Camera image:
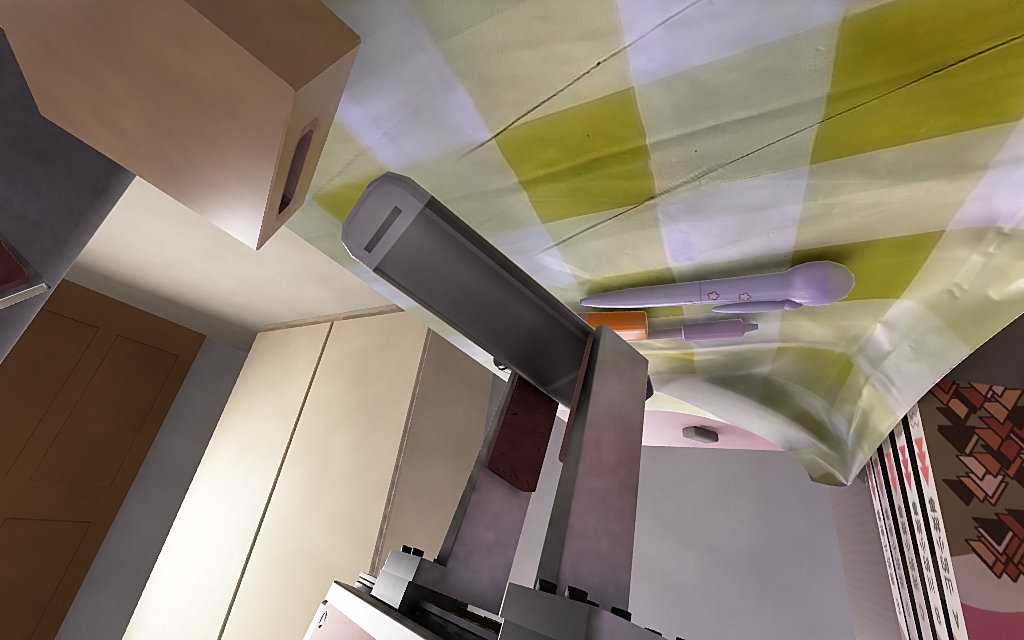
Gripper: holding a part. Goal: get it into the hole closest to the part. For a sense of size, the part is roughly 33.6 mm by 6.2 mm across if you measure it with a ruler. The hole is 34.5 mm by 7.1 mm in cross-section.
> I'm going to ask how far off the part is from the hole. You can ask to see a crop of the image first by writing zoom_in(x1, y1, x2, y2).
zoom_in(140, 10, 670, 540)
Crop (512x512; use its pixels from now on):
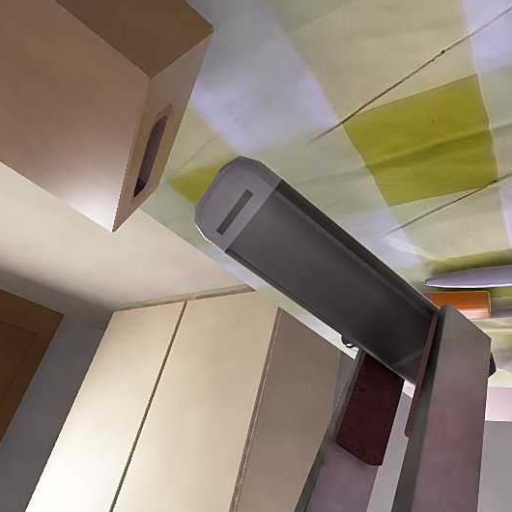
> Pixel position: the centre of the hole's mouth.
[148, 160]
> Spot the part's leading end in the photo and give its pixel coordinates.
[209, 186]
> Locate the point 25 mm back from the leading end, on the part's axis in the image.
[280, 240]
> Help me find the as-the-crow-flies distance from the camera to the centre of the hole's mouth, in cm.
12.4 cm
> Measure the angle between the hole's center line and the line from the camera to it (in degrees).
78
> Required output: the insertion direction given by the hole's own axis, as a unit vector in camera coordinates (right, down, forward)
[-0.75, -0.56, -0.35]
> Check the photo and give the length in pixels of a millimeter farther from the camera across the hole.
0.9
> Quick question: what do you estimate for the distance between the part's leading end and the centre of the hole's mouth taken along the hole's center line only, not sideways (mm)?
15.3
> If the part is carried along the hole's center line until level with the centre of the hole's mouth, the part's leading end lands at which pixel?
[160, 149]
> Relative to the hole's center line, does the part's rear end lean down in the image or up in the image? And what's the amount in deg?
1° down
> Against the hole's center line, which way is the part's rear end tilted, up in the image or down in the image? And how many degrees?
1° down
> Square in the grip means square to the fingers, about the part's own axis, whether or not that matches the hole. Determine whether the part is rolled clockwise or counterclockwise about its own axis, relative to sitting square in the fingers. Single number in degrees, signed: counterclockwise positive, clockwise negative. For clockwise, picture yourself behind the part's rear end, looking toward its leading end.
-14
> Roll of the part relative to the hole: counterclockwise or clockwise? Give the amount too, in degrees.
15° clockwise
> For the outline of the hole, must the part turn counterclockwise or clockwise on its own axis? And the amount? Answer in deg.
15° counterclockwise
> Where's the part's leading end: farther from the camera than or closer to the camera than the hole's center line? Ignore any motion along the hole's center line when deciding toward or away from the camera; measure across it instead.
Farther
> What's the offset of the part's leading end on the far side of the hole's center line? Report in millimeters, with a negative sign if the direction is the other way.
+3.1
